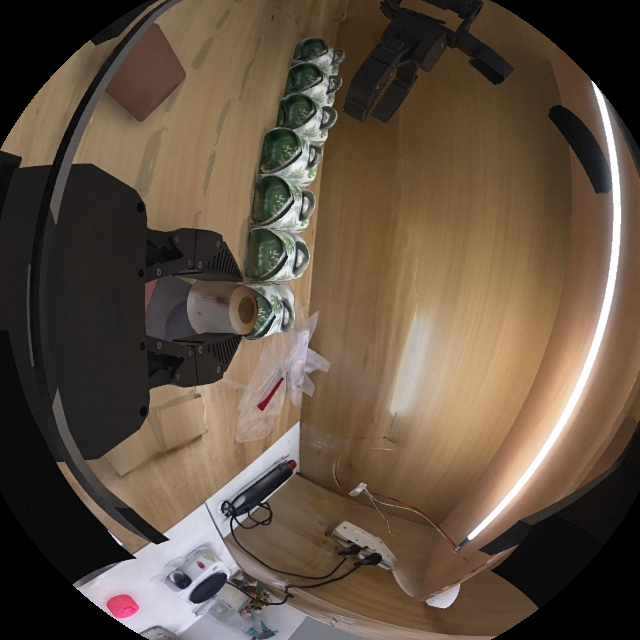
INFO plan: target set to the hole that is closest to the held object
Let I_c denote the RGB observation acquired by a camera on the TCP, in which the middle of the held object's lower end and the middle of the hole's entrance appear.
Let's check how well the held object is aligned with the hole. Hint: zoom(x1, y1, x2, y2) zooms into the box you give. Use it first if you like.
zoom(100, 240, 300, 440)
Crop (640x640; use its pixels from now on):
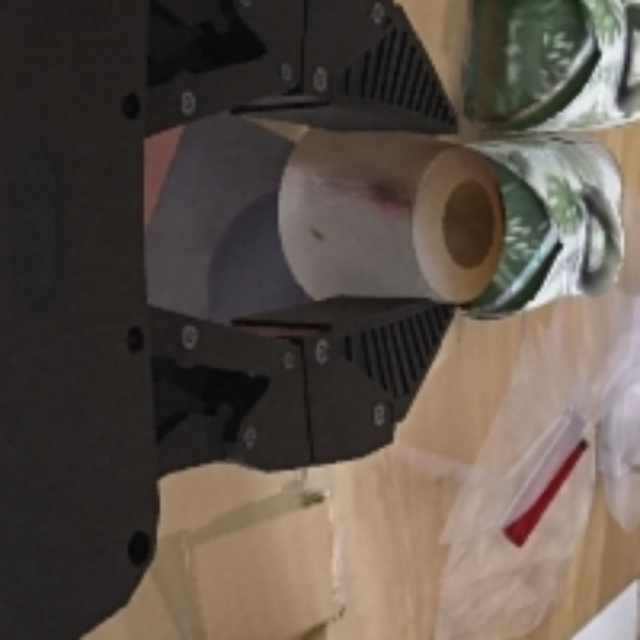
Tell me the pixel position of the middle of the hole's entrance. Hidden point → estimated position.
x=286, y=280
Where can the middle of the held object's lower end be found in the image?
x=346, y=211
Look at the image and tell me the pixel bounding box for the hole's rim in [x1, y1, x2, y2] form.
[206, 188, 357, 369]
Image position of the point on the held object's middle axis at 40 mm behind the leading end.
x=460, y=210
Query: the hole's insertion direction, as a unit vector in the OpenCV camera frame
[-0.87, -0.22, 0.44]
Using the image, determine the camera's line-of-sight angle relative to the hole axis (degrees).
36 degrees
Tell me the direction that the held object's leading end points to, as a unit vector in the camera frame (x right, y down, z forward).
[-0.94, -0.03, 0.33]
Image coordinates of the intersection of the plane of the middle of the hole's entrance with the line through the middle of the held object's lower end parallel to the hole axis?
x=305, y=198
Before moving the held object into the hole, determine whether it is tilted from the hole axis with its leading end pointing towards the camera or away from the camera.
Towards
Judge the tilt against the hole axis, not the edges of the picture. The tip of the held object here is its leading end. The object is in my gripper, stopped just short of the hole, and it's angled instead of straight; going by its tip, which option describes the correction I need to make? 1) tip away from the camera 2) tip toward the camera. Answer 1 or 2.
1
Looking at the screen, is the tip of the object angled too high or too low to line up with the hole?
Too low
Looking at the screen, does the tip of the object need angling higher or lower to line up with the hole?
Higher
